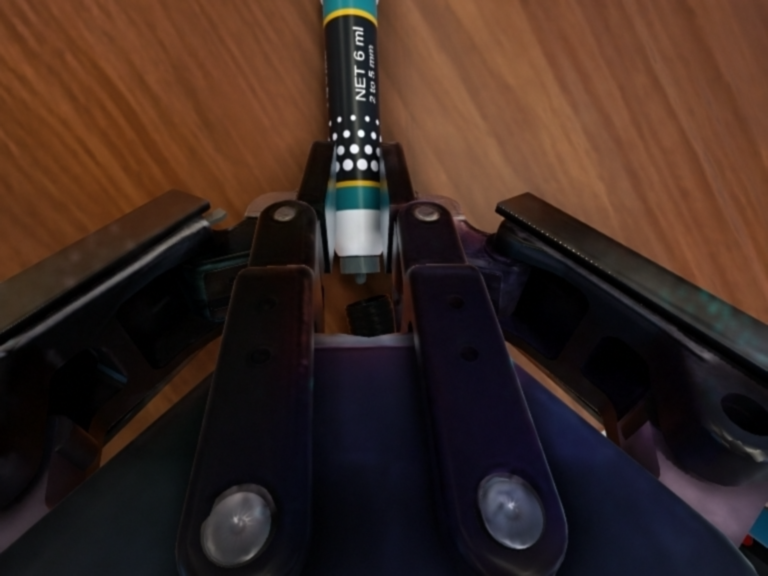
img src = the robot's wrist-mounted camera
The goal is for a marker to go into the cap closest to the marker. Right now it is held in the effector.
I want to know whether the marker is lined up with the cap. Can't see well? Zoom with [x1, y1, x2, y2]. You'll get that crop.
[260, 100, 490, 330]
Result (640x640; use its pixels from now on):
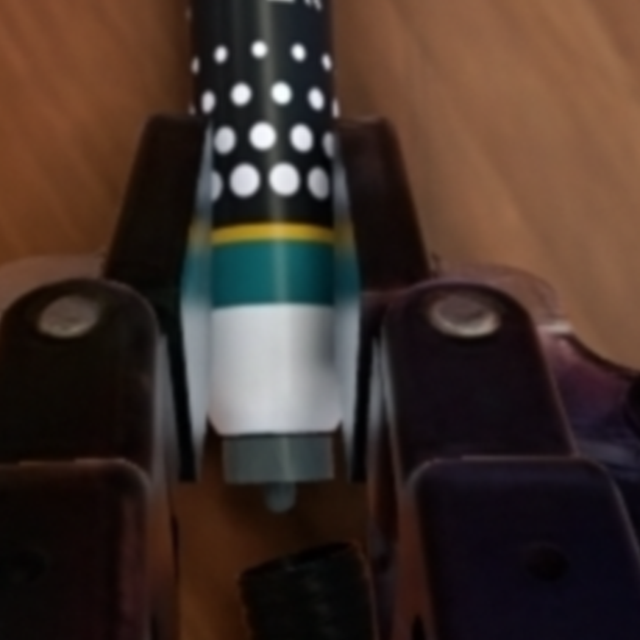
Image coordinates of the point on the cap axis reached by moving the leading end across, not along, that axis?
[282, 511]
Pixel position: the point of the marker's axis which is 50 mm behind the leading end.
[262, 74]
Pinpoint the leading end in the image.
[280, 512]
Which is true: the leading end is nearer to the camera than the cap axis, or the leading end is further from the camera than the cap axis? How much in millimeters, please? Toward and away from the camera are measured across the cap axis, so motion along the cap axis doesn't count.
Hard to tell from this view: probably between 7 mm nearer and 5 mm further. A closer look or another angle would help.
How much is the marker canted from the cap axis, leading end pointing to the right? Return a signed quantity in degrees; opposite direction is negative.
-14
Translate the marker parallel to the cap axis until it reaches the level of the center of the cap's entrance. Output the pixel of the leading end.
[294, 560]
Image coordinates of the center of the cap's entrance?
[296, 559]
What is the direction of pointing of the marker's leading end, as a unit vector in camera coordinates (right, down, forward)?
[0.04, 1.00, 0.07]
